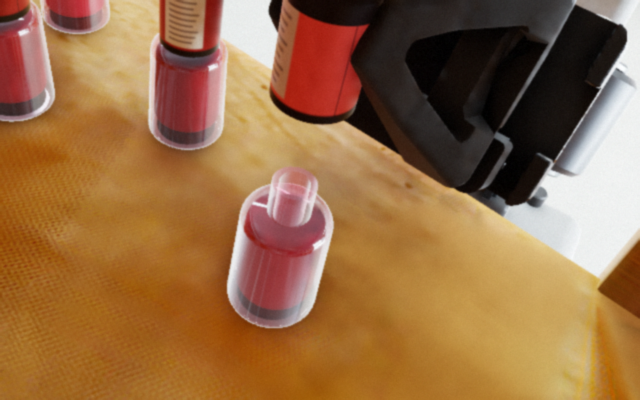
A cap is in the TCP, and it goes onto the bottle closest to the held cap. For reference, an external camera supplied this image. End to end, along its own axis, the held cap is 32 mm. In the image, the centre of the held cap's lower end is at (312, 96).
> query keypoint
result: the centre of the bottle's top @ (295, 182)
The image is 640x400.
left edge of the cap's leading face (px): (269, 86)
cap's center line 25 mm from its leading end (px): (333, 4)
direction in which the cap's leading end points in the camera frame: [-0.19, 0.70, 0.69]
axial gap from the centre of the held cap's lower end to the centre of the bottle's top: 30.1 mm
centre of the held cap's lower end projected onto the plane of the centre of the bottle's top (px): (294, 181)

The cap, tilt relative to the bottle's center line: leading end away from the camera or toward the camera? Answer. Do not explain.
toward

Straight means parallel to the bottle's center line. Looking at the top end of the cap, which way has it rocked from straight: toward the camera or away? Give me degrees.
Away from the camera, 2°
